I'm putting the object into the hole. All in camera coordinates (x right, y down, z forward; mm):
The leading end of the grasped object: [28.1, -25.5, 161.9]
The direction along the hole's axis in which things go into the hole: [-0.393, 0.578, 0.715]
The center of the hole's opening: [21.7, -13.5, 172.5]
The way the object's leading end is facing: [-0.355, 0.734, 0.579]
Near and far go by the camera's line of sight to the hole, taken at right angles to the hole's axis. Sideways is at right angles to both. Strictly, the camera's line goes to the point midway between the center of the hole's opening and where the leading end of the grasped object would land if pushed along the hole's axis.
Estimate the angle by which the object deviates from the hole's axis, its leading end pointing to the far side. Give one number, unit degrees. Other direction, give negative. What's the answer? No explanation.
-9
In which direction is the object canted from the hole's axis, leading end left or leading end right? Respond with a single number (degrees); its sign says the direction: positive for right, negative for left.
7
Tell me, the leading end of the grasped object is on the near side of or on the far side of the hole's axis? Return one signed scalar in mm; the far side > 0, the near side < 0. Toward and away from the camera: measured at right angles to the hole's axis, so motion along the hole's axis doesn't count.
2.2
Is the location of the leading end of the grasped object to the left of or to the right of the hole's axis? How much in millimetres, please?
1.6 mm left
